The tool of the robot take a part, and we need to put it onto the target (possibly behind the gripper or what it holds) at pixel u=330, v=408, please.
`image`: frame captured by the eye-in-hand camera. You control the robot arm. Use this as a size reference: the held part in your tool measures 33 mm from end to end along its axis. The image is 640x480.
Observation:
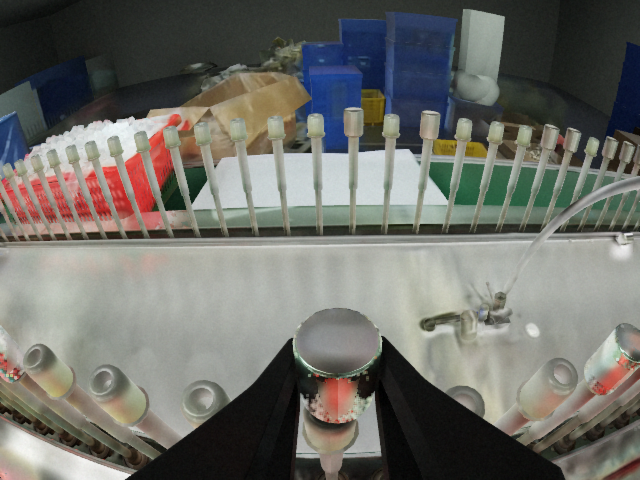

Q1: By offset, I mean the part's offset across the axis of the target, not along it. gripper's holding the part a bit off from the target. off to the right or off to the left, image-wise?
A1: to the right

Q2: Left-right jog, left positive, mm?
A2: 2.5 mm

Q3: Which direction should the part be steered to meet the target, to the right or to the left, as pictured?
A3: It should be steered to the left.

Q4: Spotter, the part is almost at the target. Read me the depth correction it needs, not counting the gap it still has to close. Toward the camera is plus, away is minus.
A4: +4.7 mm

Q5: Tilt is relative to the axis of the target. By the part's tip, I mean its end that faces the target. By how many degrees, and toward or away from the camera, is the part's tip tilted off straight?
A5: 4.4 degrees, toward the camera.

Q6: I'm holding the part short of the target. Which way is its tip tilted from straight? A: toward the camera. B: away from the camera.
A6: A

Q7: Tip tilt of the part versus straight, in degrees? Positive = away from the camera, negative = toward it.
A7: -4.4°
